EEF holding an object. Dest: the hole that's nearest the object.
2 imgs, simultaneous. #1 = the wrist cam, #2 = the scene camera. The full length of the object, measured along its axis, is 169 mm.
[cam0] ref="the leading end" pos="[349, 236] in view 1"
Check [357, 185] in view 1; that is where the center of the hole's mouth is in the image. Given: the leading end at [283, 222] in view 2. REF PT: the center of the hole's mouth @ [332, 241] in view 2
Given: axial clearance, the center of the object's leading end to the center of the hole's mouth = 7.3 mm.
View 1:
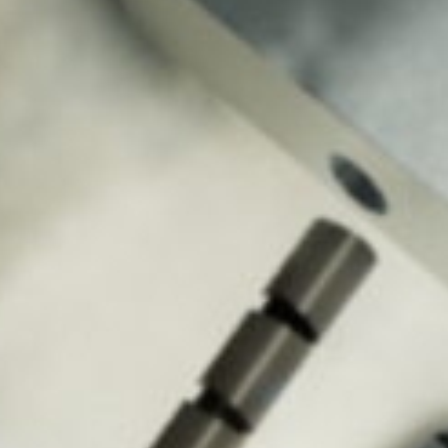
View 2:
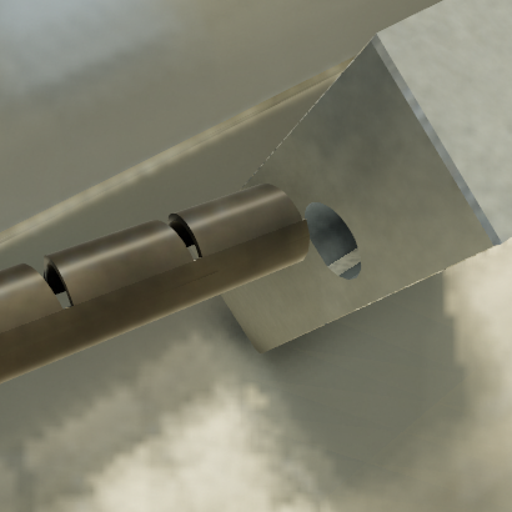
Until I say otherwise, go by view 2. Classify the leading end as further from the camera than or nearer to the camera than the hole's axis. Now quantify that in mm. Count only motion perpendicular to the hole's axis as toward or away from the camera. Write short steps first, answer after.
View 2: leading end at [283, 222], hole at [332, 241]
View 1: leading end at [349, 236], hole at [357, 185]
Let g be the gap along the axis, d the offset away from view 2's camera, and s the offset downward in view 2
s ≈ -5.4 mm
In view 2 it looks 4.0 mm out along the axis: 0.89 g + 0.46 d + 0.01 s = 4.0
In view 1 it looks 3.9 mm across the axis (right is positive): -0.97 d + 0.25 s = 3.9
Solving: g = 7.4 mm, d = -5.4 mm
=> nearer, 5.4 mm

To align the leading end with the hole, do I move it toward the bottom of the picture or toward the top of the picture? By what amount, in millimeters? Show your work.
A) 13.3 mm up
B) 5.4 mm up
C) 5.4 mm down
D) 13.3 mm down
Leading end at [283, 222], hole at [332, 241]
Gap along the axis ≈ 7.3 mm
Pushed straight in, it lands at [328, 196]
Its miss has a component of 40.8 px toward the top of the picture
Scale that way ≈ 7.59 px/mm
Offset = 40.8 / 7.59 = 5.4 mm
=> C

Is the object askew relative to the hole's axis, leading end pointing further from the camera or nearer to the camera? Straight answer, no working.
further

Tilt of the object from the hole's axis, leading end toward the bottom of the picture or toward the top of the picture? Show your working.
Leading end at [283, 222]
30 mm back along its center line: [59, 305]
If it were straight, that would be at [71, 345]
The difference has a component of 39.3 px toward the top of the picture
At about 9.38 px/mm, that's 39.3 / 9.38 = 4.2 mm
Its rear end leans asin(4.2 / 30) = 8° that way, so its leading end points toward the bottom of the picture
=> down
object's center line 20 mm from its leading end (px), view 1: [265, 352]
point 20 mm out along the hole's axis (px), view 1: [262, 291]
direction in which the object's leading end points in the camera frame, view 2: [0.75, -0.37, 0.54]
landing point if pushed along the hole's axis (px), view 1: [387, 193]

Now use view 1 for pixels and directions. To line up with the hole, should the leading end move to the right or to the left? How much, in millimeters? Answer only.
left, 4.0 mm

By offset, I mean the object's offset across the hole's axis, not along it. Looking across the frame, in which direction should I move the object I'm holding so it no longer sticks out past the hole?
To the left.
